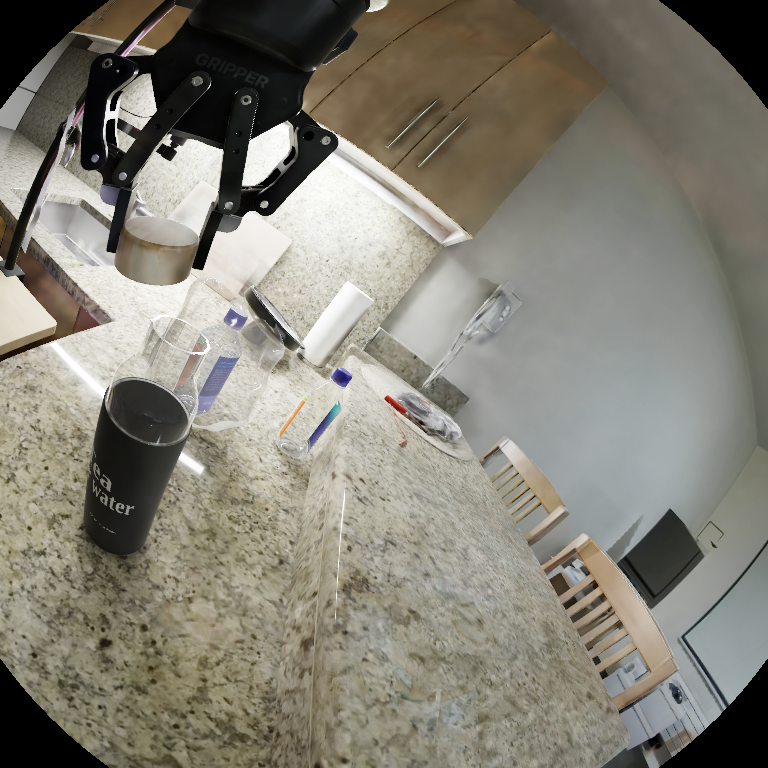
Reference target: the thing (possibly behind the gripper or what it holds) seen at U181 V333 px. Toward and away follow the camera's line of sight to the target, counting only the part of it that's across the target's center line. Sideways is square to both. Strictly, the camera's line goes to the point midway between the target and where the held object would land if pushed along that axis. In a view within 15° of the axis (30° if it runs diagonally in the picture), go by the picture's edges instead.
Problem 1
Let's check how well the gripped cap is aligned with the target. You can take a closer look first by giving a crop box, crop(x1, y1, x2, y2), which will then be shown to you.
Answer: crop(0, 150, 290, 440)
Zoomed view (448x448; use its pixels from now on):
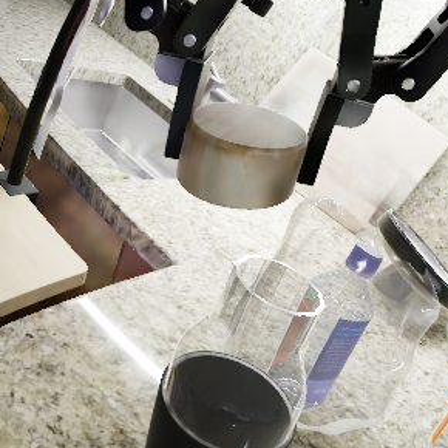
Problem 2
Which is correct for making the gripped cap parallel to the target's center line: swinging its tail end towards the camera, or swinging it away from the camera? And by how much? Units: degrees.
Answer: Away, 10°
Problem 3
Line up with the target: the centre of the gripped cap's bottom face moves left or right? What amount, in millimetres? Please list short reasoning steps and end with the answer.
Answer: Lower end at [235, 179], target at [280, 283]
Gap along the axis ≈ 29.2 mm
Pushed straight on, it lands at [205, 243]
Its miss has a component of 85.0 px left
Scale that way ≈ 2.3 px/mm
Offset = 85.0 / 2.3 = 37.0 mm
Final answer: Right, 37.0 mm
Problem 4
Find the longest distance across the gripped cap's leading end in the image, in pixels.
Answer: 118 px
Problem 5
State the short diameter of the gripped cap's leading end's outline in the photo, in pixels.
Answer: 56 px
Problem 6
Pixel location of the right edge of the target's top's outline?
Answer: [324, 304]
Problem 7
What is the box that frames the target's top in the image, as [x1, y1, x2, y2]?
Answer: [235, 254, 324, 315]
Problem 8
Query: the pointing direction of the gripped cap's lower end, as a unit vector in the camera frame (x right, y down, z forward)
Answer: [-0.52, 0.72, 0.46]
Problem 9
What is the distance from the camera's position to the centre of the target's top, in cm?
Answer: 21.9 cm
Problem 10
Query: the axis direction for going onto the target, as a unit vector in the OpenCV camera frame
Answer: [-0.62, 0.76, 0.21]
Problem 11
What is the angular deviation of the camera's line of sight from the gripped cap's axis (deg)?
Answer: 65°
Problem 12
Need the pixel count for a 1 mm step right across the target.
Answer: 2.3
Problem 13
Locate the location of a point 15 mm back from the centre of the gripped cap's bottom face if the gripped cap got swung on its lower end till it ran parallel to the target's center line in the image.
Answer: [253, 144]
